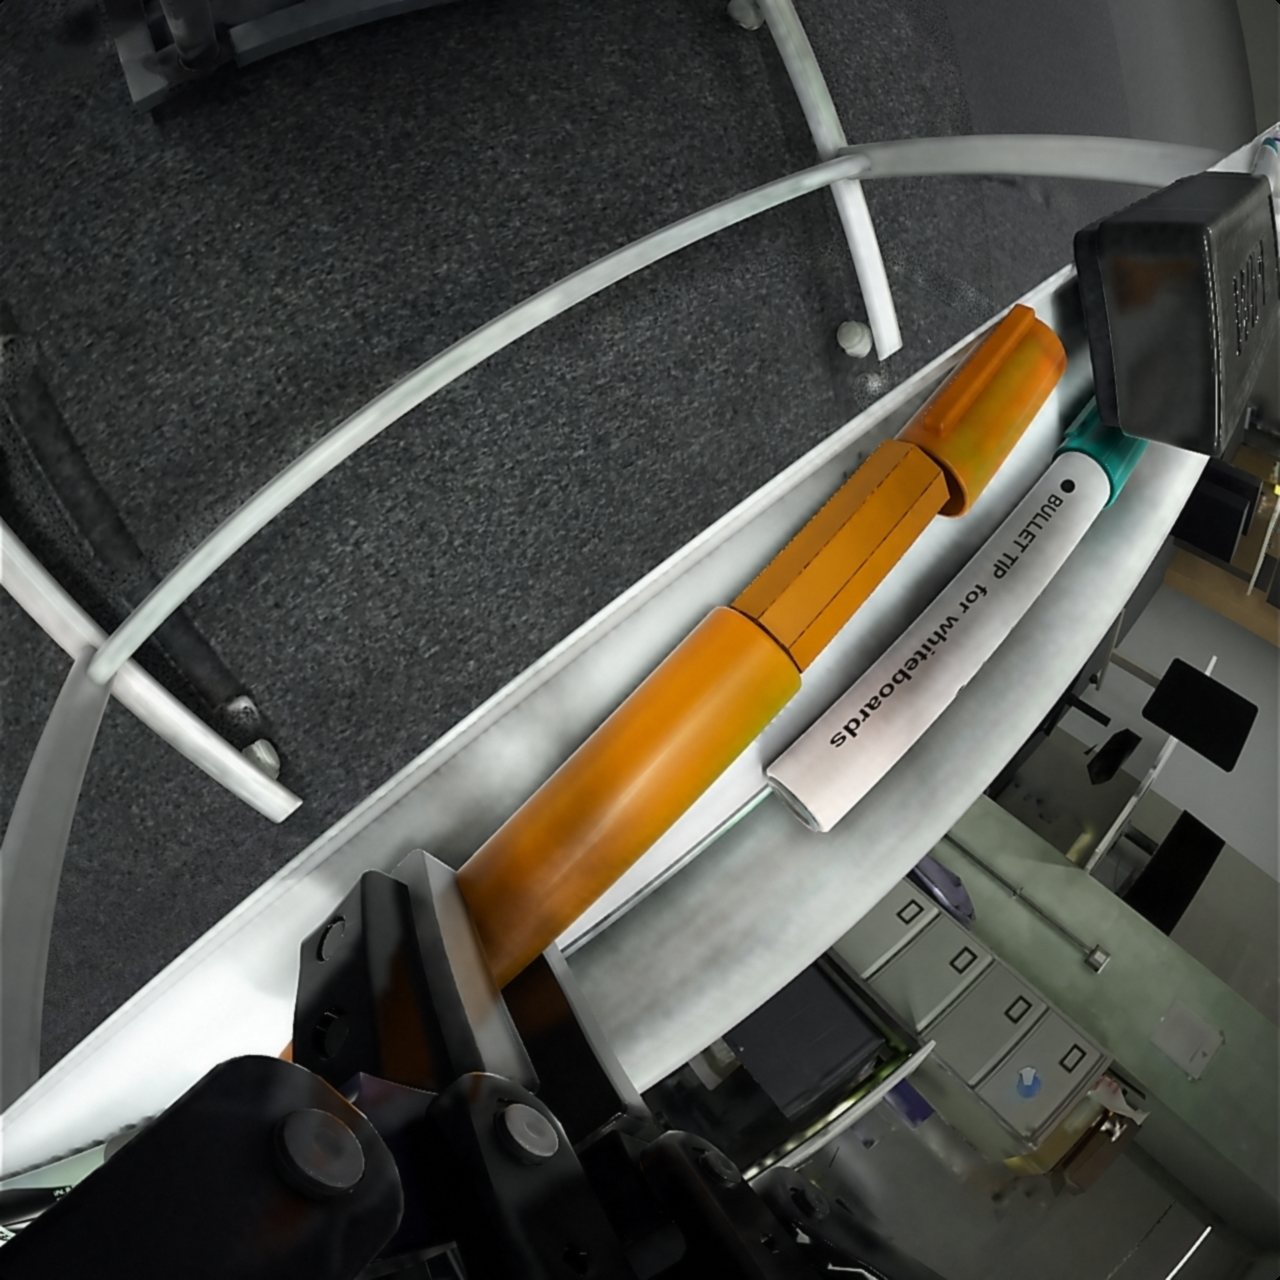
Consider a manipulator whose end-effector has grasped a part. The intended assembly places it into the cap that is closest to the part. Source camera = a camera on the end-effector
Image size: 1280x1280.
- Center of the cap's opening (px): x=925, y=481
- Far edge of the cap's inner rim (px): x=911, y=497
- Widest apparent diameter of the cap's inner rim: 94 px
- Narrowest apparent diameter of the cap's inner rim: 45 px
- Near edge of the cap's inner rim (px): x=941, y=462
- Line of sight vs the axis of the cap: 60.2 degrees
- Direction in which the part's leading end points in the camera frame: [0.69, -0.71, 0.11]
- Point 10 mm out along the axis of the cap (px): x=889, y=524
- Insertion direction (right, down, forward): [0.69, -0.73, 0.02]
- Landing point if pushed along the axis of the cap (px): x=919, y=465

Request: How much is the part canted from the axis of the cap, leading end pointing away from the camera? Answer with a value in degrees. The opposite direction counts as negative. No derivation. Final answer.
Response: 4.9

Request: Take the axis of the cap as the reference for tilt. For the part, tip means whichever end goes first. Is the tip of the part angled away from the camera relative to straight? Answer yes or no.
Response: yes

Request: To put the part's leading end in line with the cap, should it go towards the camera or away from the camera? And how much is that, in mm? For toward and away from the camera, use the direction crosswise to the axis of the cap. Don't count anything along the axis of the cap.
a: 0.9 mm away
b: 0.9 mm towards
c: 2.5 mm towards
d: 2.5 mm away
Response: d

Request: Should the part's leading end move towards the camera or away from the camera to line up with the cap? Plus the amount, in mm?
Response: Away, 2.5 mm
